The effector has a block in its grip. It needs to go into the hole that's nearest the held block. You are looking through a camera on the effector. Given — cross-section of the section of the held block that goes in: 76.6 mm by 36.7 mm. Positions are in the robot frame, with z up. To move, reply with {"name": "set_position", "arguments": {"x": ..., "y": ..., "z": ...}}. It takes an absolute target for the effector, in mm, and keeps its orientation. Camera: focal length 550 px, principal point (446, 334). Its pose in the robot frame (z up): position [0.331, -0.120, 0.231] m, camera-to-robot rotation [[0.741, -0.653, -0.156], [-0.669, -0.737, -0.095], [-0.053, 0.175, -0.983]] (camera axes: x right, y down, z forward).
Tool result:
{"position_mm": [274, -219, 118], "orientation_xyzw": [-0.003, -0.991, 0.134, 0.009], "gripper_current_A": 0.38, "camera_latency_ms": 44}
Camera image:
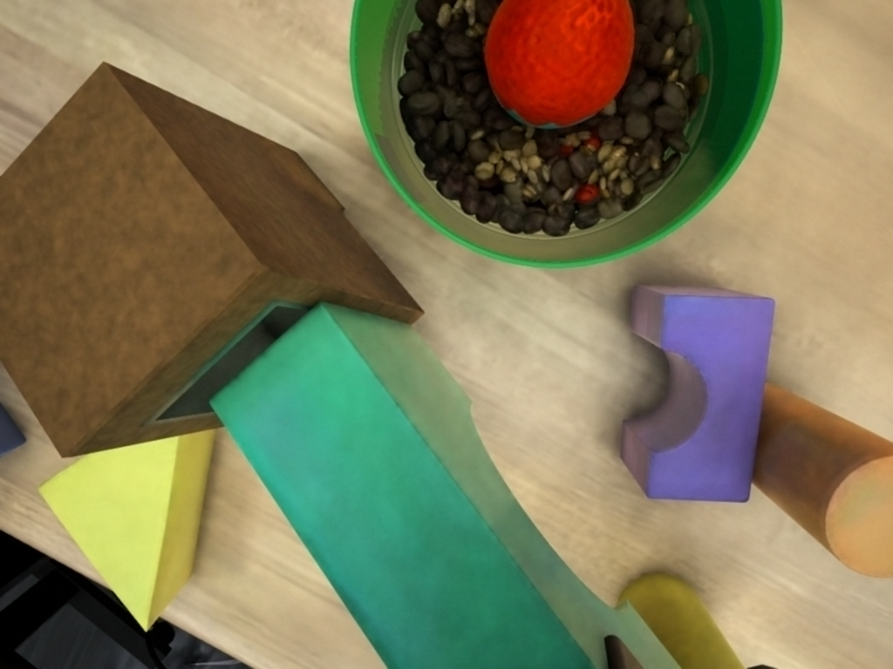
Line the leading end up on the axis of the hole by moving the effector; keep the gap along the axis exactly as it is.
{"name": "set_position", "arguments": {"x": 269, "y": -216, "z": 127}}
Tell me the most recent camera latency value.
44 ms
